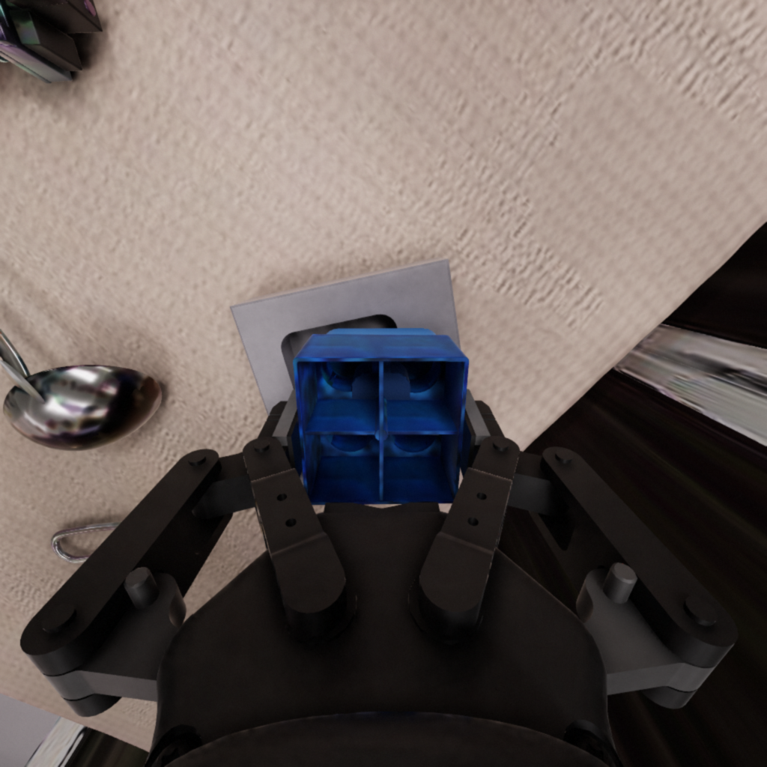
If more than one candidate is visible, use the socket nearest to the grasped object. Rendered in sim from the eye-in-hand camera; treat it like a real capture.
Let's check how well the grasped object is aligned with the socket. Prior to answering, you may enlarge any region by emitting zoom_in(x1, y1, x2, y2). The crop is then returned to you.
zoom_in(230, 260, 570, 600)
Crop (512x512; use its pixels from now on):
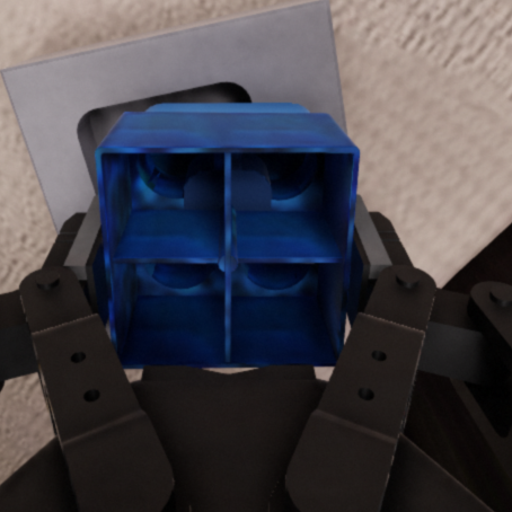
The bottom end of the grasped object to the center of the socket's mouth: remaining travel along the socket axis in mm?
0.9 mm
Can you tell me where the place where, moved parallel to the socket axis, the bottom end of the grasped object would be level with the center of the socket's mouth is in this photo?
(227,187)
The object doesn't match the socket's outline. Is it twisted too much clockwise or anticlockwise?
clockwise
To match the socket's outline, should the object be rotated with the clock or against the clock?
against
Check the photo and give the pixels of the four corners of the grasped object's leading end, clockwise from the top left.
(137,103), (316,102), (307,265), (147,266)
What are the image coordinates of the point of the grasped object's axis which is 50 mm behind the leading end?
(227,253)
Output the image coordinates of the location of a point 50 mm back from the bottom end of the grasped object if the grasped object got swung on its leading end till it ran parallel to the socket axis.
(227,254)
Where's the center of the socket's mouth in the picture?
(179,181)
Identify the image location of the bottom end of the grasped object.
(227,188)
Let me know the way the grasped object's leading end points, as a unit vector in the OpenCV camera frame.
[-0.01, -0.34, 0.94]
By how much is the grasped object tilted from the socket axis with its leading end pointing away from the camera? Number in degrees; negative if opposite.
0
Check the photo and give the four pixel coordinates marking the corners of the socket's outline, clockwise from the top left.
(70,114), (247,76), (279,242), (120,273)
